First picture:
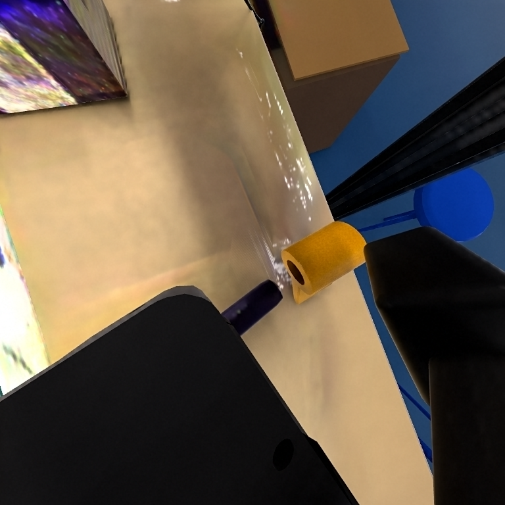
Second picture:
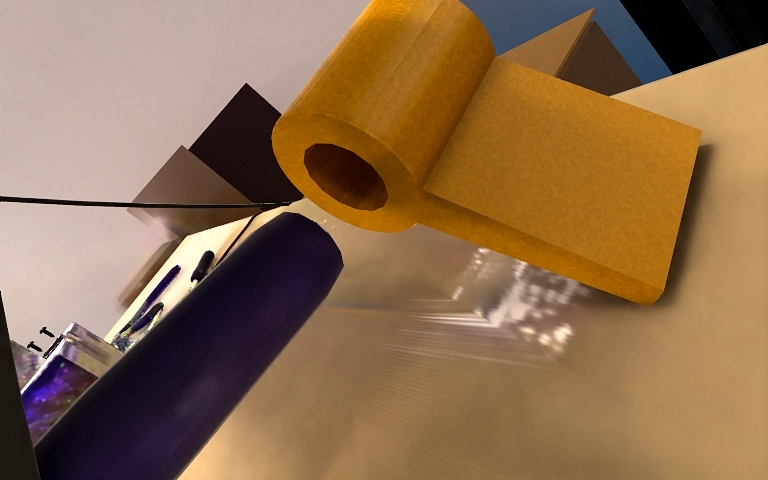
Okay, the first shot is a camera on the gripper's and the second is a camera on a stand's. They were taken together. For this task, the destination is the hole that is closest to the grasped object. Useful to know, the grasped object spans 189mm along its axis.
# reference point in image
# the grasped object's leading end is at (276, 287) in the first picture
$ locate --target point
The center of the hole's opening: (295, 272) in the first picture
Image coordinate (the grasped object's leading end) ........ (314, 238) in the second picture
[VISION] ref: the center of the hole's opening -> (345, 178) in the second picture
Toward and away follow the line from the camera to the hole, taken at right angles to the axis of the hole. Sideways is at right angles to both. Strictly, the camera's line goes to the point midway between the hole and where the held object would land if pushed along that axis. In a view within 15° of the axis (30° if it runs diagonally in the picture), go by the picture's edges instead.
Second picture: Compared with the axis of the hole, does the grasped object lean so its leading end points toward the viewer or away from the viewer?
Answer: Away
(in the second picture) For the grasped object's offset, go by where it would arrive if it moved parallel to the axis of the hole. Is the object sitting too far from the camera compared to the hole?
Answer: No
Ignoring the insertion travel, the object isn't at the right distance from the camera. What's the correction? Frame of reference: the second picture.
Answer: Move it farther from the camera.
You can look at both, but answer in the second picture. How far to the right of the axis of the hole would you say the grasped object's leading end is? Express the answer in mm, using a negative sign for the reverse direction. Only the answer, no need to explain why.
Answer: 1.5
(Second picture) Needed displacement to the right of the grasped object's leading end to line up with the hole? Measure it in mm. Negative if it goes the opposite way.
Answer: -1.5
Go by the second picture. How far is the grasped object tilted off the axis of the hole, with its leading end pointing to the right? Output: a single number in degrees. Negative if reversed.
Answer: 8
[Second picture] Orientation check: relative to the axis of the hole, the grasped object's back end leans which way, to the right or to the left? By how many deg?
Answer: Left, 8°
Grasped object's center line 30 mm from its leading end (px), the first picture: (248, 309)
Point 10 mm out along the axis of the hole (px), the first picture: (285, 278)
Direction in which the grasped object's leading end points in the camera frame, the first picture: [0.81, -0.53, 0.27]
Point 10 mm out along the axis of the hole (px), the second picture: (326, 207)
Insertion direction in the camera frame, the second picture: [0.43, -0.77, 0.46]
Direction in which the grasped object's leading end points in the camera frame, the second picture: [0.51, -0.64, 0.57]
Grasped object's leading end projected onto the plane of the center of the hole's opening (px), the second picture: (353, 176)
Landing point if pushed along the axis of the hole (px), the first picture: (296, 275)
